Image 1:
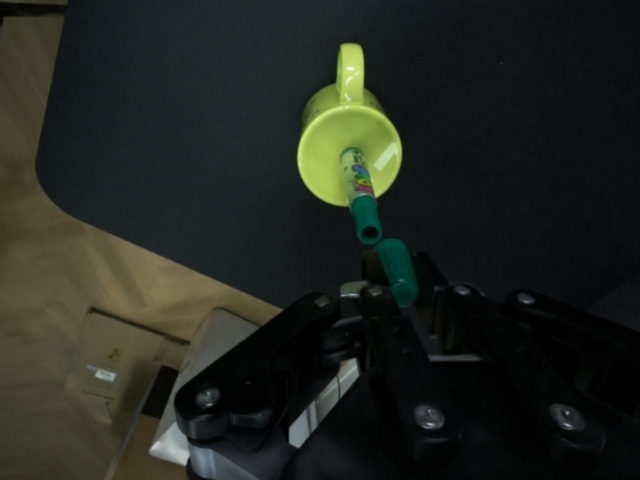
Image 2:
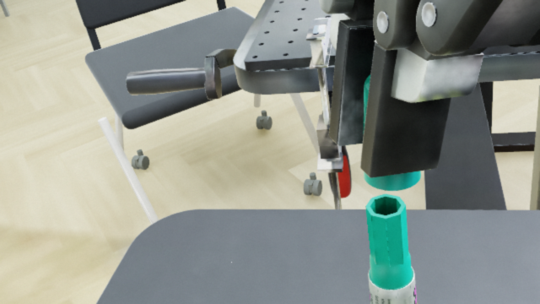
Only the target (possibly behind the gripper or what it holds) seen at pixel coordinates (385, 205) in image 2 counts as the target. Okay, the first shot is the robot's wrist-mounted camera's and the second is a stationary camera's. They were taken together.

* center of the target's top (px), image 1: (369, 234)
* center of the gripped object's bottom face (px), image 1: (389, 254)
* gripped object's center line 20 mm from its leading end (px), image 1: (396, 277)
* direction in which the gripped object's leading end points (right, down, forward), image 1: [0.02, -0.47, 0.88]
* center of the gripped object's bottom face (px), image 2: (391, 175)
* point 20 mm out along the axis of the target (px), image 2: (381, 155)
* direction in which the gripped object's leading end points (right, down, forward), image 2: [0.11, 0.86, 0.49]
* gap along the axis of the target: 17.1 mm
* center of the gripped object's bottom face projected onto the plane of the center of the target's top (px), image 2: (394, 219)
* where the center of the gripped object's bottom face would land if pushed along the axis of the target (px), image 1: (384, 235)
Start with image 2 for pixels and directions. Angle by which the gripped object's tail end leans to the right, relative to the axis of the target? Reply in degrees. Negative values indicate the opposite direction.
+3
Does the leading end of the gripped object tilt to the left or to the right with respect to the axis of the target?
left
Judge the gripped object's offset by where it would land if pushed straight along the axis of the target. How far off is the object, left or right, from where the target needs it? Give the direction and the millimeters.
2.6 mm right
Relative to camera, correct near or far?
Far
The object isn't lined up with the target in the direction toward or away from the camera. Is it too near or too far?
Too near
